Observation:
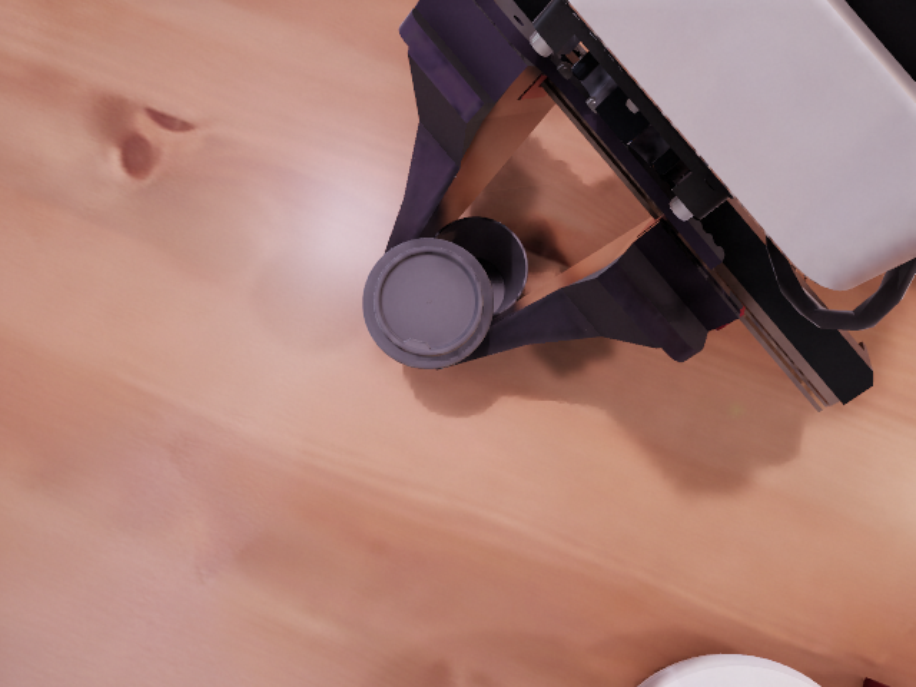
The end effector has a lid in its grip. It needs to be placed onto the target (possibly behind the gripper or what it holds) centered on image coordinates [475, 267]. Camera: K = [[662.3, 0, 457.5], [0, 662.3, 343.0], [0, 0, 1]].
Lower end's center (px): [428, 303]
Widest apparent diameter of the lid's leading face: 131 px
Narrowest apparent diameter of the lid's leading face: 129 px
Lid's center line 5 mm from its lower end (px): [428, 301]
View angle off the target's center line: 12°
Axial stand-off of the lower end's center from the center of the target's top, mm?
Hard to tell from nearly end-on: probably 0 to 15 mm. A look from the side would settle it.
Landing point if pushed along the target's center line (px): [429, 307]
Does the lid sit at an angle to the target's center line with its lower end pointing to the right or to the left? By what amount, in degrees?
Left, 4°
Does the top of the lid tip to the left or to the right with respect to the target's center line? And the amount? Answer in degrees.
Right, 4°
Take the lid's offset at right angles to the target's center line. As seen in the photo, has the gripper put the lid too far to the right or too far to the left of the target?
It has put it too far to the left.
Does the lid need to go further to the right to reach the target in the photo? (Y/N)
Y
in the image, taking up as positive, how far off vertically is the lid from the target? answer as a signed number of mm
-12 mm
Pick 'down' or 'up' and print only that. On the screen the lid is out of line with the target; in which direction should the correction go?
up
